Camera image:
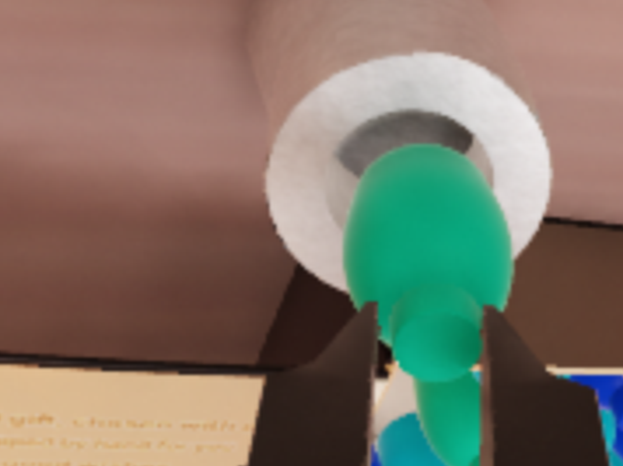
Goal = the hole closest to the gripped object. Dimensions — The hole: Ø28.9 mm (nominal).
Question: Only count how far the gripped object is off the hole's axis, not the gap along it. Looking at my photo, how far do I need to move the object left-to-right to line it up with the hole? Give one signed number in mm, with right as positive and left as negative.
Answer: -2 mm
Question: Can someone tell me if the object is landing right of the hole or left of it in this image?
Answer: It's landing right of it.
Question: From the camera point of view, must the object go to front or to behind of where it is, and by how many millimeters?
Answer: To front, 3 mm
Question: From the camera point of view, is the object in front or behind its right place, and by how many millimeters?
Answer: Behind, 3 mm
